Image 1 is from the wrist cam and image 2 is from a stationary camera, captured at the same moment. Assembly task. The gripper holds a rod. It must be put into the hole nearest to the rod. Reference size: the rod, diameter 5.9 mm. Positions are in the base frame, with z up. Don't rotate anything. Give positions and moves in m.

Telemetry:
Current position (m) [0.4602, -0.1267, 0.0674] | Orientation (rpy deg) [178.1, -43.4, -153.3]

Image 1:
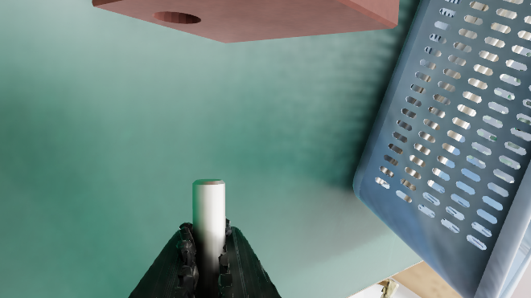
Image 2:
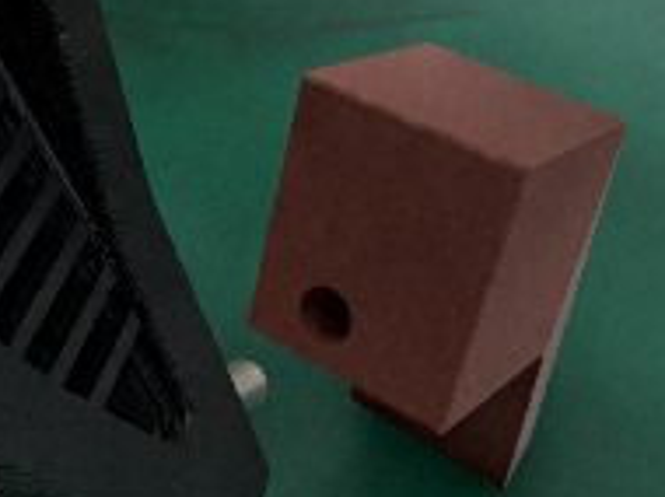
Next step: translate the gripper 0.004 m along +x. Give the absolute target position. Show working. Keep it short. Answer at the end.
Now at [0.4602, -0.1267, 0.0674]
Move by [0.0040, 0.0000, 0.0000]
x: 0.4602 + 0.0040 = 0.4642
y: -0.1267 + 0.0000 = -0.1267
z: 0.0674 + 0.0000 = 0.0674
So: [0.4642, -0.1267, 0.0674]

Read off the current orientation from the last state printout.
[178.1, -43.4, -153.3]
